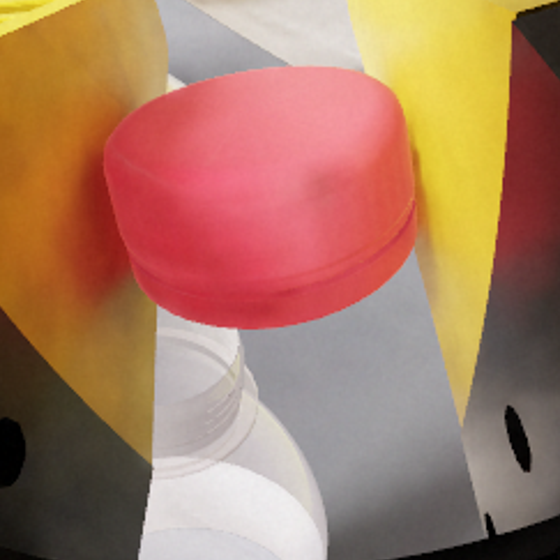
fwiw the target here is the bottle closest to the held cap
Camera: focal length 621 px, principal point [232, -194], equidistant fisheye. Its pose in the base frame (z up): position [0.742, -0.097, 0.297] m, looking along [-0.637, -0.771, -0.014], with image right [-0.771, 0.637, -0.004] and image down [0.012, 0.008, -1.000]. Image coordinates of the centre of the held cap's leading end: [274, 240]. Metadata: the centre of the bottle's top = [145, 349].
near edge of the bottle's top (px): [142, 422]
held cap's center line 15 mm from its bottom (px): [251, 125]
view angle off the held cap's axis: 56°
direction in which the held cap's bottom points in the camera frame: [0.17, 0.98, -0.10]
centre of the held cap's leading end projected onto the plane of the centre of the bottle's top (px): [267, 392]
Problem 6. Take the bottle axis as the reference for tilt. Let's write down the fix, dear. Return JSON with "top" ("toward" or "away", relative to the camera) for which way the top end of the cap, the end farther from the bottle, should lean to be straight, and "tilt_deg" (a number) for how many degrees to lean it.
{"top": "toward", "tilt_deg": 8}
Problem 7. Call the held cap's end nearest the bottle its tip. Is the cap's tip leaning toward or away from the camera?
It's leaning toward the camera.
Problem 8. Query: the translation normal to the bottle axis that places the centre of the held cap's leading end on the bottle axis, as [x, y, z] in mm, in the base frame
[8.1, -17.2, 0.0]
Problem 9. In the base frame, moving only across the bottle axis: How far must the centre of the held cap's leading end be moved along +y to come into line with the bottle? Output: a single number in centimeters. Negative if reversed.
-1.72
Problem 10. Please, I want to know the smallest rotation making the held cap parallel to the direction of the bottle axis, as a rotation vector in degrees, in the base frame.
[-11, -3, 0]
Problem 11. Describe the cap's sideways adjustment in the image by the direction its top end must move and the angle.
Right, 9°
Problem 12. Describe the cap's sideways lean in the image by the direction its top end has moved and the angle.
Left, 9°
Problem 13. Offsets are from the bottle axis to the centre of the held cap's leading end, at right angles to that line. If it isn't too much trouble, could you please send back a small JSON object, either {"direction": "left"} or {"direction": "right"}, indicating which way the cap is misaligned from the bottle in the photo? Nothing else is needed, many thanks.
{"direction": "right"}
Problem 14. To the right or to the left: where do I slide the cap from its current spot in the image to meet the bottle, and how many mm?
To the left, 16.5 mm
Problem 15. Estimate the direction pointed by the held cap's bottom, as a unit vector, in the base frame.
[-0.05, 0.20, -0.98]
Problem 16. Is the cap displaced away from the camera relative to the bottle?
No
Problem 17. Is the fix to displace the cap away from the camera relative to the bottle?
Yes
